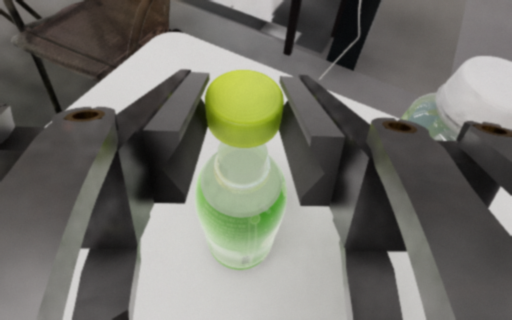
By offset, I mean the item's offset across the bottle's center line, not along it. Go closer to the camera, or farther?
Farther.

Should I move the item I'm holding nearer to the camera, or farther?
I should move it farther.
